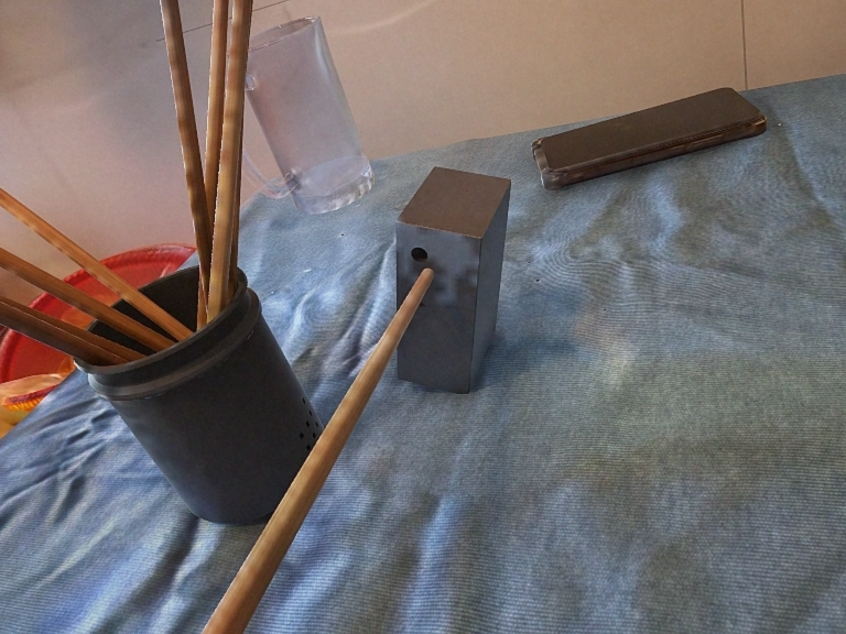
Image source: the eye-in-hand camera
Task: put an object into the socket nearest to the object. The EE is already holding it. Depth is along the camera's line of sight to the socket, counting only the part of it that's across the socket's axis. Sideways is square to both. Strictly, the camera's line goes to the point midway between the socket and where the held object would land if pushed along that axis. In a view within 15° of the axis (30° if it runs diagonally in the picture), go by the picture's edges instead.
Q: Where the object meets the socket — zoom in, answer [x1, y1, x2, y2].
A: [360, 200, 480, 320]
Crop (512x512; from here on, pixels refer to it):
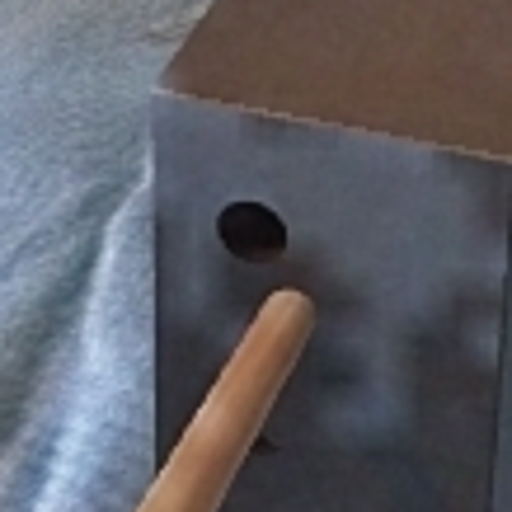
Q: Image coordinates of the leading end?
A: x=292, y=309
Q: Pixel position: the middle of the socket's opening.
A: x=252, y=232
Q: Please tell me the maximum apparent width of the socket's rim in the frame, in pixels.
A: 75 px
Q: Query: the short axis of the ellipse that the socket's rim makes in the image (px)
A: 59 px
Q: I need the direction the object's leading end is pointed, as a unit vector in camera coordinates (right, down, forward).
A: [0.23, -0.45, 0.86]
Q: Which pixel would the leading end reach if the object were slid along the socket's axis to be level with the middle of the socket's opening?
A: x=300, y=296
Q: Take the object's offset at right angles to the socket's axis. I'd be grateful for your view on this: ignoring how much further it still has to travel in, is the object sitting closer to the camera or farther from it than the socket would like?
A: farther
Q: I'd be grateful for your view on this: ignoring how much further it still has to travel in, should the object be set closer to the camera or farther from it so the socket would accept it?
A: closer
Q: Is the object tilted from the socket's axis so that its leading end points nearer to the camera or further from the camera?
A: further
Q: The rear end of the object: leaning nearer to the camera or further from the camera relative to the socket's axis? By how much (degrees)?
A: nearer, 12°
